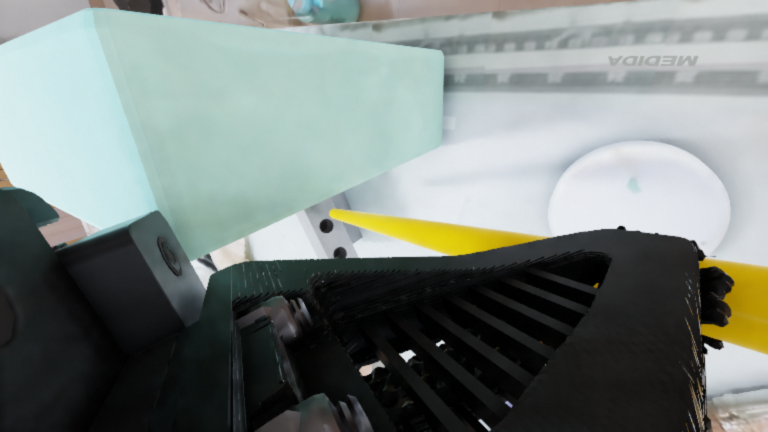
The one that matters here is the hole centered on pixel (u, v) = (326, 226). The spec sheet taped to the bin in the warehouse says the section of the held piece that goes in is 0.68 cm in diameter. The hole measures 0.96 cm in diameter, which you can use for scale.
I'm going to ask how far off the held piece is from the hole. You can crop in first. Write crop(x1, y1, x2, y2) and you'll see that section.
crop(290, 160, 390, 260)
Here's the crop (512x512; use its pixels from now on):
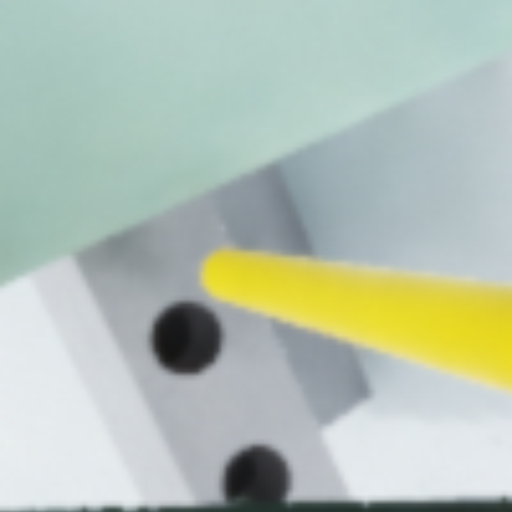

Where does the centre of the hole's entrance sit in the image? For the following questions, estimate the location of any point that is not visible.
[187, 338]

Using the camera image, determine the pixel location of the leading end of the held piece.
[226, 274]

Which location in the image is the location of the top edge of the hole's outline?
[191, 301]

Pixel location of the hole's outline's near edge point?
[150, 334]

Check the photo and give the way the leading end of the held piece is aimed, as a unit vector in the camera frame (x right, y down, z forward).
[-0.51, -0.09, 0.86]

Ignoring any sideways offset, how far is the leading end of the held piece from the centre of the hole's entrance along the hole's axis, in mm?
16 mm

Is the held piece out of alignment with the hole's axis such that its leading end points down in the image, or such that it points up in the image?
up

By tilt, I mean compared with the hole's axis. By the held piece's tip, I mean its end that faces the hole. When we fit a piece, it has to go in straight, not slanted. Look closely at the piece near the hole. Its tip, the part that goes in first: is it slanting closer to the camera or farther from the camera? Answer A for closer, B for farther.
A

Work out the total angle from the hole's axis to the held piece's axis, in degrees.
6
